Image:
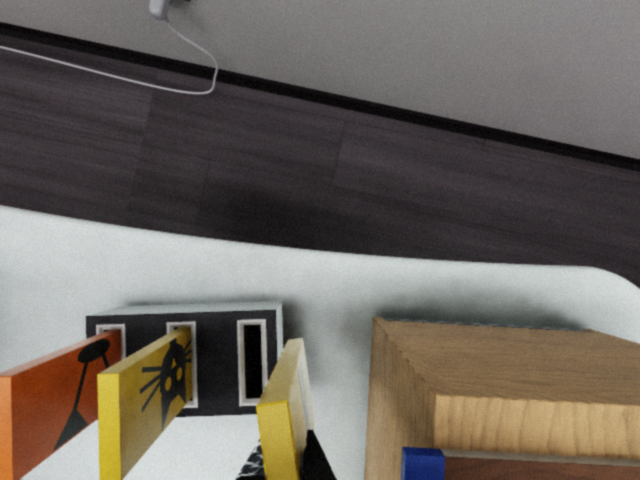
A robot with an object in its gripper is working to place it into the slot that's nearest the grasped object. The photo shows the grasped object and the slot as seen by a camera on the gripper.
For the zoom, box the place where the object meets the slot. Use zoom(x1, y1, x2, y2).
zoom(180, 220, 440, 480)
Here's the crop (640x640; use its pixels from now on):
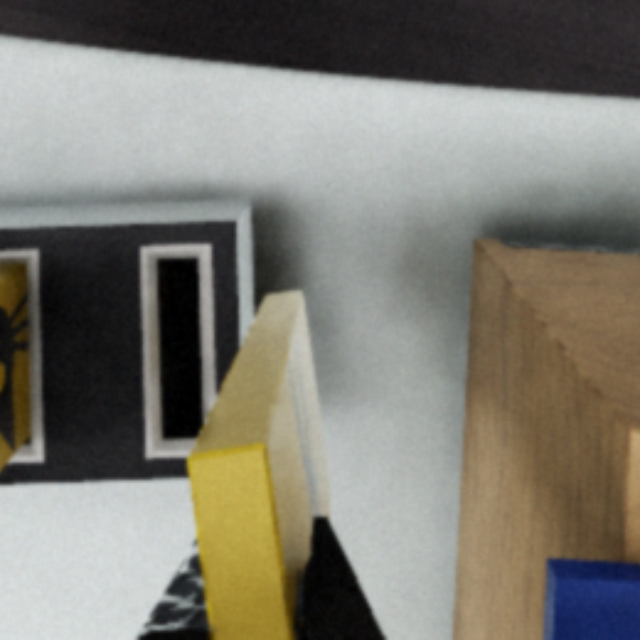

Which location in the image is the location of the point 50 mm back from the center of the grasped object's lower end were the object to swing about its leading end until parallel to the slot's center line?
[280, 517]

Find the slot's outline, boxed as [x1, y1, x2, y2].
[149, 253, 208, 448]

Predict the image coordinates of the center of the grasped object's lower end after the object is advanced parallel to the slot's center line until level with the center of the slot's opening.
[300, 360]

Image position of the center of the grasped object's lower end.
[297, 387]

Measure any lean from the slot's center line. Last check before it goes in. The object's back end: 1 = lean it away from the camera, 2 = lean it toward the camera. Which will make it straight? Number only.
1

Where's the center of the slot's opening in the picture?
[178, 350]

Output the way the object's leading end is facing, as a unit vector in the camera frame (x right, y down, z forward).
[-0.01, 0.10, 0.99]

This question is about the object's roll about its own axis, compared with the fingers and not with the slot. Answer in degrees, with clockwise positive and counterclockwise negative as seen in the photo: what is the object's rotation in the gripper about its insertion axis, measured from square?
-7°

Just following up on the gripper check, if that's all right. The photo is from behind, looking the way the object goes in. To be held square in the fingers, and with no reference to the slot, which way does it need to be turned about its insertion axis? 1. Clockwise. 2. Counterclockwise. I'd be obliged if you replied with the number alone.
1

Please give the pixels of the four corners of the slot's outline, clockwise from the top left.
[149, 255], [202, 253], [208, 446], [154, 448]

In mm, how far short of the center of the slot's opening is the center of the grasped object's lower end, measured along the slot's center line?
16.0 mm

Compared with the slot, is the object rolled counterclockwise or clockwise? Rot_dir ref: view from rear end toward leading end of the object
Counterclockwise

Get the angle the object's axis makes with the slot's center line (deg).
5 degrees
